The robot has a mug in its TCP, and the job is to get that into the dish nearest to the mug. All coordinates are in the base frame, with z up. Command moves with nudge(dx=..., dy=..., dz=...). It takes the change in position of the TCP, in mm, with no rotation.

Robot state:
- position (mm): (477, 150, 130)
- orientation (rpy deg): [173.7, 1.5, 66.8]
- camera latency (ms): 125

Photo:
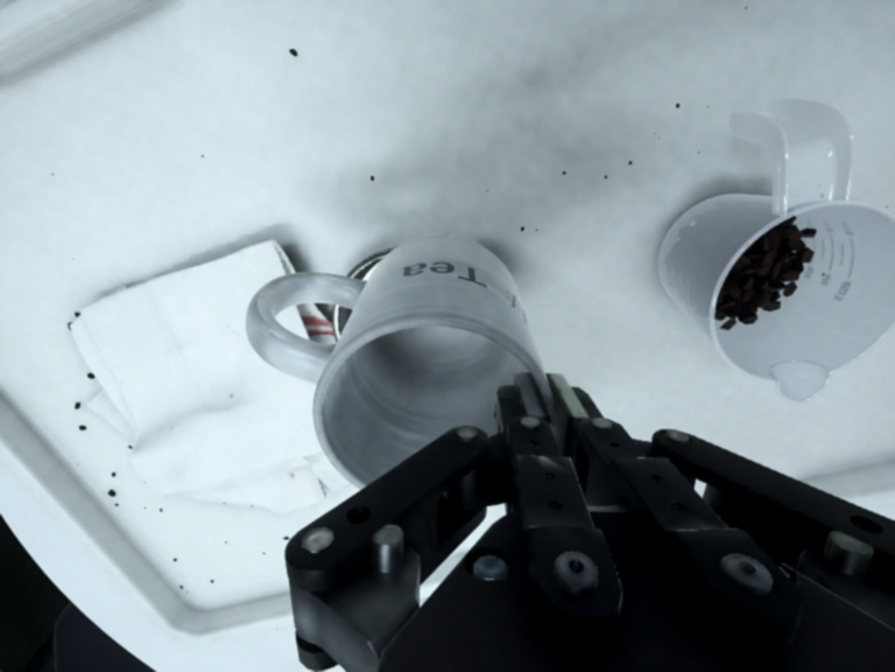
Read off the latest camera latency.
125 ms

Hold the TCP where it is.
nudge(dx=0, dy=0, dz=0)
